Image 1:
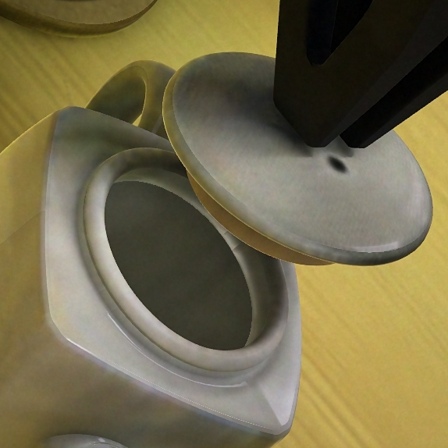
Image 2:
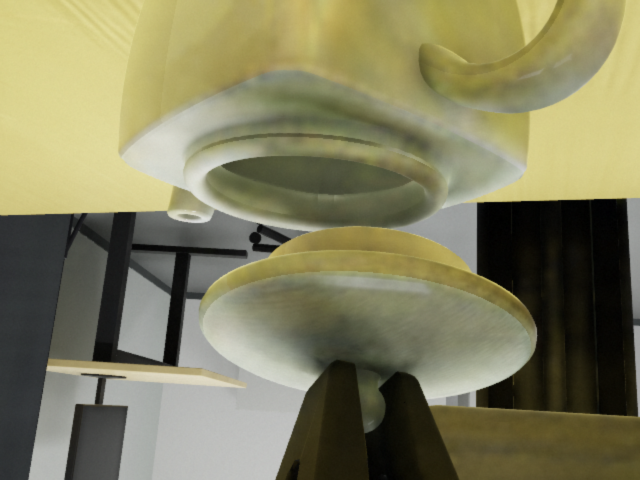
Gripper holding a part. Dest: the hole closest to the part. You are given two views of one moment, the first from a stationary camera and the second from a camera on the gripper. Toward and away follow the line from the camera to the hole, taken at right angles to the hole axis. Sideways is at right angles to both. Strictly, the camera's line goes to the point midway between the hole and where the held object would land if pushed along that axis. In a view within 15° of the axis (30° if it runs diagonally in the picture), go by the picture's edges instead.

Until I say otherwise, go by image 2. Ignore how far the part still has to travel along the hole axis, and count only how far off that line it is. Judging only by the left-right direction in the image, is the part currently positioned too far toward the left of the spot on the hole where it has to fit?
No

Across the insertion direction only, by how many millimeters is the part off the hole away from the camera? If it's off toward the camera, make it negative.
-1.1 mm

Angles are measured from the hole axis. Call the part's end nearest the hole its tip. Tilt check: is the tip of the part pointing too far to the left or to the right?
right

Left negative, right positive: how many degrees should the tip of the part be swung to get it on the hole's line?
-2°

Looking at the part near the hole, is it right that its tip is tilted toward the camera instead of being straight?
No
